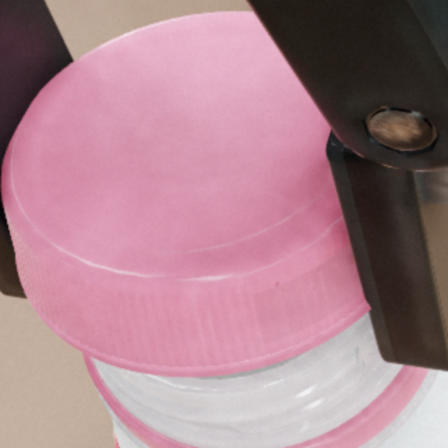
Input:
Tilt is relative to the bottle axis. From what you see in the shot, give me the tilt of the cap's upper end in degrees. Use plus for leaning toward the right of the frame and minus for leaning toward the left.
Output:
9.1°

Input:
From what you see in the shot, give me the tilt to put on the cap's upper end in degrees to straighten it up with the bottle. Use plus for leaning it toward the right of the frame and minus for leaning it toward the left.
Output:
-9.1°

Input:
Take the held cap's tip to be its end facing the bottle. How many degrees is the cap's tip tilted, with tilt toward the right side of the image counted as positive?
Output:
-9.1°

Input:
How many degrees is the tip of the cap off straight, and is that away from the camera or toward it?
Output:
11.9°, toward the camera
